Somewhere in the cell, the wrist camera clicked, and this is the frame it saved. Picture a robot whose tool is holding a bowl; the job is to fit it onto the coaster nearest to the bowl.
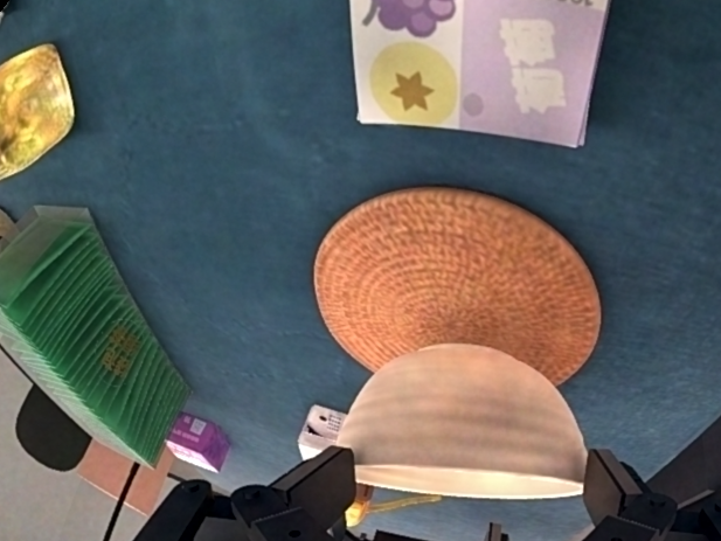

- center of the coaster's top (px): (449, 325)
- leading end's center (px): (465, 366)
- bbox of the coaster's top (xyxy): [315, 197, 598, 404]
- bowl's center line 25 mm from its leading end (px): (460, 416)
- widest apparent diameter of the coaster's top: 291 px
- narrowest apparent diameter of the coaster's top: 199 px
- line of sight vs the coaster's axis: 49°

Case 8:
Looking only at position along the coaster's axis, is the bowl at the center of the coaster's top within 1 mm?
no
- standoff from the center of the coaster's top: 2.6 cm
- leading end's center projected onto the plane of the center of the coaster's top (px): (473, 326)

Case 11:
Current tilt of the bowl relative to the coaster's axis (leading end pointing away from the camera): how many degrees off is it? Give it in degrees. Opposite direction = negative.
-13

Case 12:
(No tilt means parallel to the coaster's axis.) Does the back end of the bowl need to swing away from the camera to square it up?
No

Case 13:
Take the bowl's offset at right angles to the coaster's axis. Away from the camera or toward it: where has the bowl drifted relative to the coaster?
Toward it

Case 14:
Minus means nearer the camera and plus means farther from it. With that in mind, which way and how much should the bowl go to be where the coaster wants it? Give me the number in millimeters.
+4 mm

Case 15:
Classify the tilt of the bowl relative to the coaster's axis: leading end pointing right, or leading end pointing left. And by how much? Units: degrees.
7° left

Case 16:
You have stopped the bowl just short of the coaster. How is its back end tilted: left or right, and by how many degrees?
Right, 7°
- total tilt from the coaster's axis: 14°
